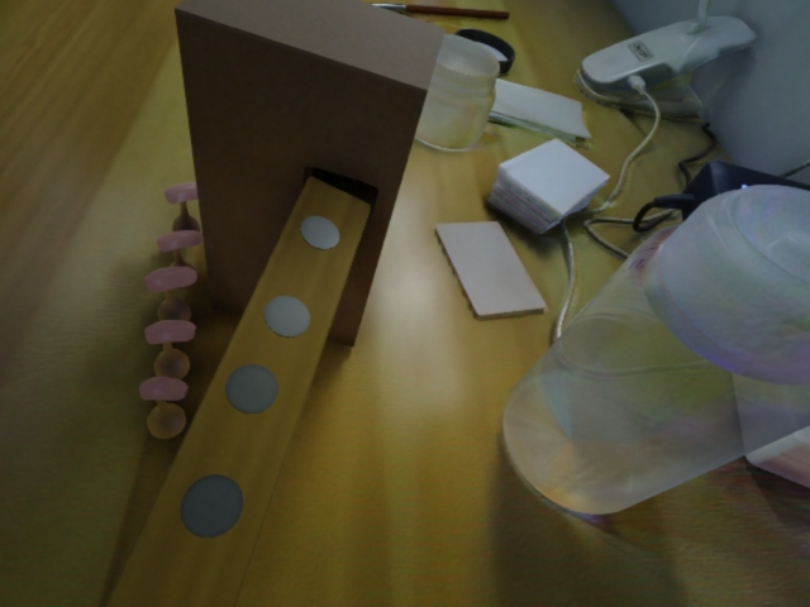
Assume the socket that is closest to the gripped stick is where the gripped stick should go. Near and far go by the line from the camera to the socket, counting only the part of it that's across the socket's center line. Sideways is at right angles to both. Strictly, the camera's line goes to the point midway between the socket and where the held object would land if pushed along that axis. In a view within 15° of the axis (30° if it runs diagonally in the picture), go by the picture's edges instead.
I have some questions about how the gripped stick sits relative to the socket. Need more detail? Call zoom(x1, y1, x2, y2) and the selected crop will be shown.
zoom(170, 110, 500, 440)
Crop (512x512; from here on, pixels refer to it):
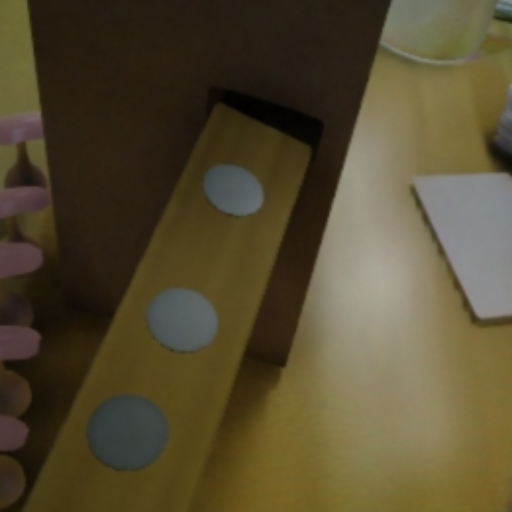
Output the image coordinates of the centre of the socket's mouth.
x=263, y=126
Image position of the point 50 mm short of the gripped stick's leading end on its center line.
x=159, y=382
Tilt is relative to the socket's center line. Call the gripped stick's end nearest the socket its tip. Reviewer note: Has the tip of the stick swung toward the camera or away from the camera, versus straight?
The tip has swung 4° toward the camera.
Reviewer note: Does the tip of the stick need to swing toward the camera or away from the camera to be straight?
The tip needs to swing 4° away from the camera.
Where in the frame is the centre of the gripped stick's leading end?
x=259, y=137
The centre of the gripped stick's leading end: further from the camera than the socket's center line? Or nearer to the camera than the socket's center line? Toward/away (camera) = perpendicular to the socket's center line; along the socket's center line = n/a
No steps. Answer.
nearer
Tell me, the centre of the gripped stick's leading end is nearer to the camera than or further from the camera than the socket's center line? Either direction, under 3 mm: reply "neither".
neither
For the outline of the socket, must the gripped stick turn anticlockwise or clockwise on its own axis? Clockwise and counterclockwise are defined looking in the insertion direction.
anticlockwise
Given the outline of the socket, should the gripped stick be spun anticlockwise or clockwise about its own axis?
anticlockwise
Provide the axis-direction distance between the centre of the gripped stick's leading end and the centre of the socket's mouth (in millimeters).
5.2 mm
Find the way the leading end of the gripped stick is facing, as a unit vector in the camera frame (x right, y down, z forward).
[0.19, -0.79, 0.58]
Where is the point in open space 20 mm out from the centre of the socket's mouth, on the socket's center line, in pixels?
x=232, y=199
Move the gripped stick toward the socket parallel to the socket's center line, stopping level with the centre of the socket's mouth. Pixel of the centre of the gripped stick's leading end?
x=267, y=119
